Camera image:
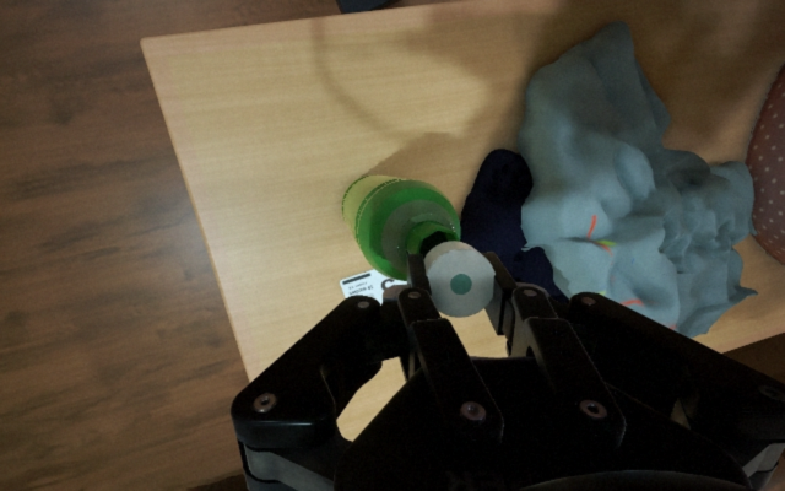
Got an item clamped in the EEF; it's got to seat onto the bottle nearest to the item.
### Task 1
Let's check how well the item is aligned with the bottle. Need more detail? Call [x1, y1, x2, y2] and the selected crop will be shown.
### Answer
[370, 220, 520, 370]
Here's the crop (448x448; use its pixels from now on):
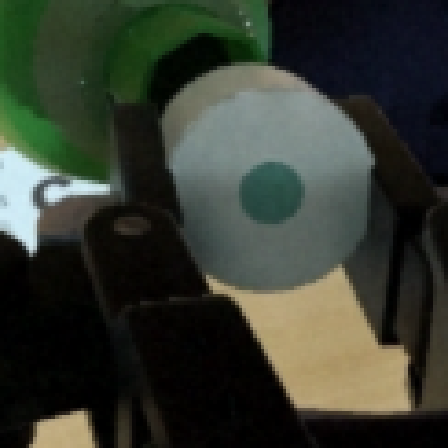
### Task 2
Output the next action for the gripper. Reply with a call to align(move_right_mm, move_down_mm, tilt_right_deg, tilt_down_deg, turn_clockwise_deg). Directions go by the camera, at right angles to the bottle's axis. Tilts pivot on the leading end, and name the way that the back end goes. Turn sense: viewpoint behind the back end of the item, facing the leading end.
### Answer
align(-3.8, -8.1, 11, 2, 0)
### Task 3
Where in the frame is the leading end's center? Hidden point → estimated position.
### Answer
(244, 156)
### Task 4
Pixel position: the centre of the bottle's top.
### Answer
(207, 97)
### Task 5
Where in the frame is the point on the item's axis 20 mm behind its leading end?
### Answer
(270, 192)
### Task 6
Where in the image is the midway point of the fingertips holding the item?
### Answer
(237, 156)
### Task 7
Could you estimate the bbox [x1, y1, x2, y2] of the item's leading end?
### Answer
[150, 62, 338, 246]
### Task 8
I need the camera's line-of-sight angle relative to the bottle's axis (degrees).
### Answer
24 deg
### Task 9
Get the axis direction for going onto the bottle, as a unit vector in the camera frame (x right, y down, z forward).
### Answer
[-0.21, -0.21, 0.95]
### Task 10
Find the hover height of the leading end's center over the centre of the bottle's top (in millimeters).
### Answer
7.1 mm
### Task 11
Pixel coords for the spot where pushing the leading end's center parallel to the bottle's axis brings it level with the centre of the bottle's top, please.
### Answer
(228, 144)
